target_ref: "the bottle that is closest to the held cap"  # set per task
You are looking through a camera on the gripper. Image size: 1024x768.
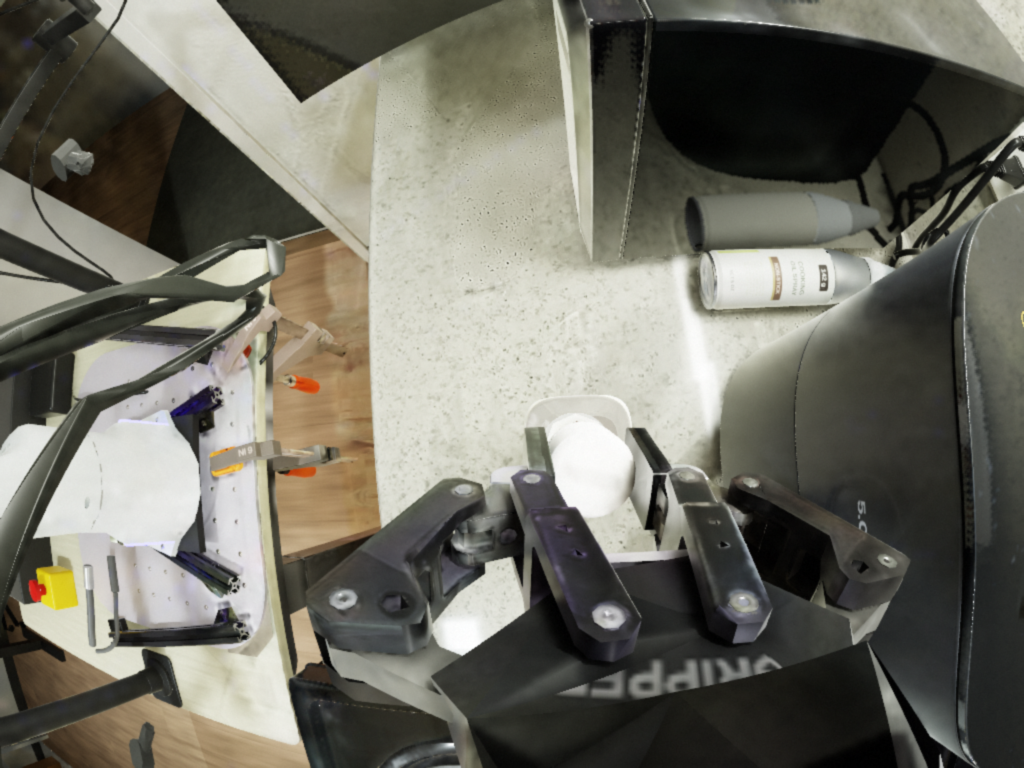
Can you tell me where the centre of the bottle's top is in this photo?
[576, 445]

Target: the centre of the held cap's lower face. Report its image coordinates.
[583, 462]

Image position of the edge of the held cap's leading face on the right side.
[623, 460]

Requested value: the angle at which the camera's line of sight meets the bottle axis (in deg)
2°

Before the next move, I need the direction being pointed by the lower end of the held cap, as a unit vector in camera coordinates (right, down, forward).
[0.01, -0.01, 1.00]

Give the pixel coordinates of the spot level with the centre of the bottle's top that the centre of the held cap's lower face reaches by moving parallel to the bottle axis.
[583, 462]

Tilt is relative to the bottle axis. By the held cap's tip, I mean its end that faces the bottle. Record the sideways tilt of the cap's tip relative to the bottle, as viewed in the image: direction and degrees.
Left, 8°

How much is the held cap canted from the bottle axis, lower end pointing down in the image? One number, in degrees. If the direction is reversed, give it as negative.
-10

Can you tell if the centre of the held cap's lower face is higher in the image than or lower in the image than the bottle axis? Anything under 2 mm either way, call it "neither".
Lower

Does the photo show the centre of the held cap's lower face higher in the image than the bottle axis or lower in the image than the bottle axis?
Lower
